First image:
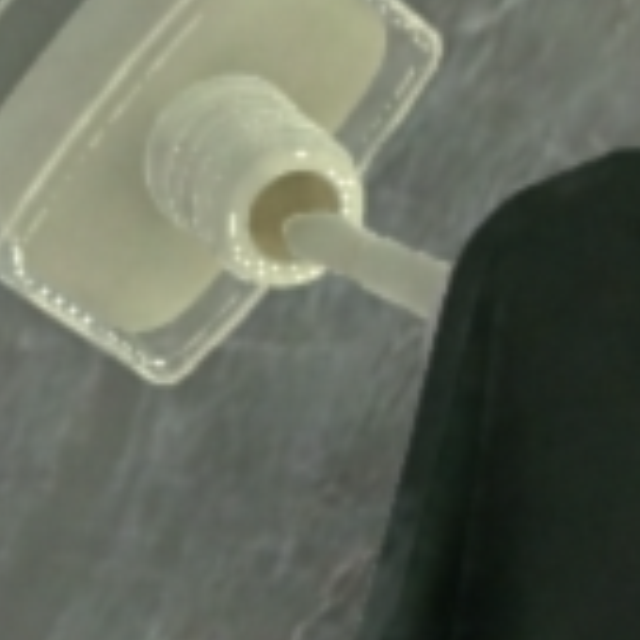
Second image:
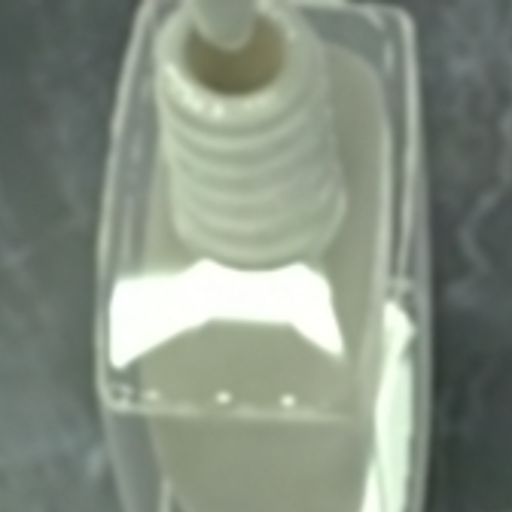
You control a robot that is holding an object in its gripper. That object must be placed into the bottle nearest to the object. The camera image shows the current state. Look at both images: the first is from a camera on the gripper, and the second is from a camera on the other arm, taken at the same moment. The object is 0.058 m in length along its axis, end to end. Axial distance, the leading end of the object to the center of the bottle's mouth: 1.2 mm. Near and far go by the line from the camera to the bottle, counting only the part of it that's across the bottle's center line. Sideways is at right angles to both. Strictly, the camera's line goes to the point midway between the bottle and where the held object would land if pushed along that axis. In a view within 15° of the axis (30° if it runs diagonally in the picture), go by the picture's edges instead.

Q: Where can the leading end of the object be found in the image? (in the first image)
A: (296, 226)
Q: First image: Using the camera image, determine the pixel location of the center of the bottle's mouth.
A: (295, 217)
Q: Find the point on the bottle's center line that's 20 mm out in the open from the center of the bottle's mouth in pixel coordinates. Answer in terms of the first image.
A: (417, 318)
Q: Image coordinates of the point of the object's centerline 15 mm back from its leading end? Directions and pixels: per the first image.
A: (415, 281)
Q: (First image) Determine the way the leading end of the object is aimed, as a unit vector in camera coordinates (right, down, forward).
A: [-0.60, -0.27, 0.75]
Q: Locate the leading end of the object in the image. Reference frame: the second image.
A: (235, 34)
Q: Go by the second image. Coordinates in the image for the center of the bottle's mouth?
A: (235, 51)
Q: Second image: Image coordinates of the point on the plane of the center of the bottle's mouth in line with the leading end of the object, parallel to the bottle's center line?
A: (238, 47)
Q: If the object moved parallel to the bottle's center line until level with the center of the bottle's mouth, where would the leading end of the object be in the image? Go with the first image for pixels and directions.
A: (290, 220)
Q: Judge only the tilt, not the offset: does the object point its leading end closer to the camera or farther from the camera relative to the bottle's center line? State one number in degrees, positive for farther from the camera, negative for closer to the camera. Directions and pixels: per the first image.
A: -3.5
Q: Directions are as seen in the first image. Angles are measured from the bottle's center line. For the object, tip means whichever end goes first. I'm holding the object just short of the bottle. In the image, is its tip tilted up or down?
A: Down
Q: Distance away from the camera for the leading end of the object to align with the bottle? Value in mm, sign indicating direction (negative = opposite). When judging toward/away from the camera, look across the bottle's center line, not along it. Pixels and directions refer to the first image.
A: 0.2
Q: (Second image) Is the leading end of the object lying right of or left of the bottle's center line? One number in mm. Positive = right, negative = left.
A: 0.3
